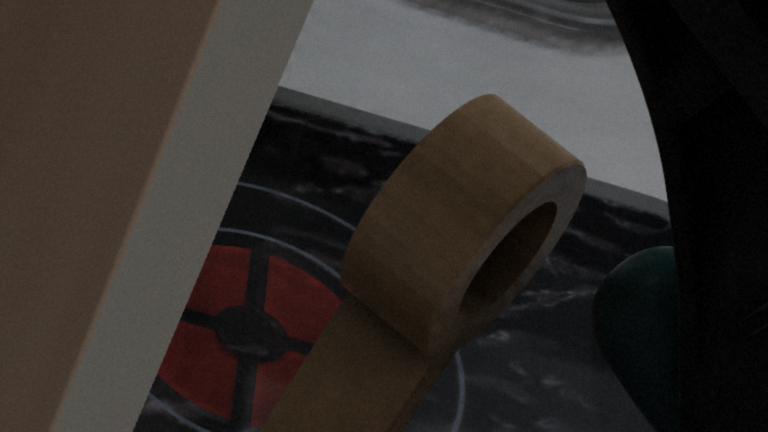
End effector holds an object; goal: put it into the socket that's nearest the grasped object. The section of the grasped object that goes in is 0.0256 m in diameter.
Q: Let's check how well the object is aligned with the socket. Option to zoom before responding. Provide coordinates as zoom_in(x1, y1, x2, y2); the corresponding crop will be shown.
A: zoom_in(390, 70, 750, 430)
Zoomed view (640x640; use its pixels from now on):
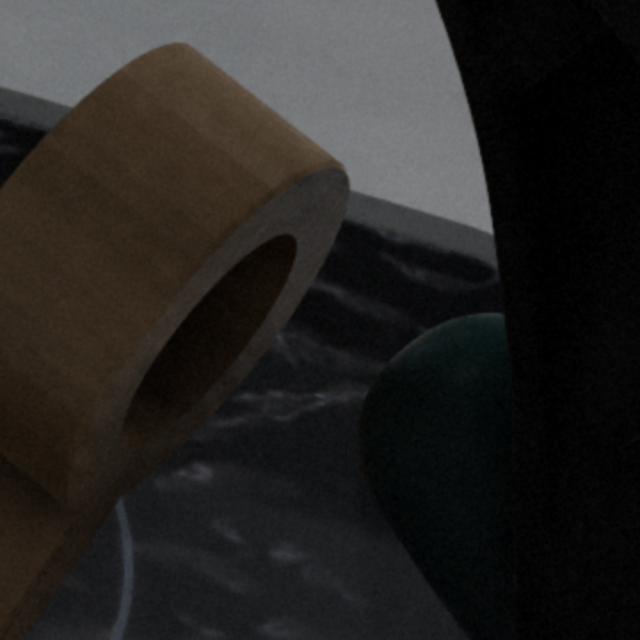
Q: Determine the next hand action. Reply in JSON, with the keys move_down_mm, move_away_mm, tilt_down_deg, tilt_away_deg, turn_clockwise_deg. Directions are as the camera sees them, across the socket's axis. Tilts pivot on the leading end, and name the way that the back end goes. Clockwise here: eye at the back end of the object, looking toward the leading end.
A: {"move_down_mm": 12.2, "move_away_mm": -4.6, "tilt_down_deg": -13, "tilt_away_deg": -11, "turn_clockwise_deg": 0}
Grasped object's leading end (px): [409, 343]
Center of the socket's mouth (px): [209, 340]
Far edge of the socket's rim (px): [235, 359]
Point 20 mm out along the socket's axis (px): [362, 463]
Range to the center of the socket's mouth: 51.5 cm
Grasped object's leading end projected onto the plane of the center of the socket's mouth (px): [294, 252]
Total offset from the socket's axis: 13.1 mm
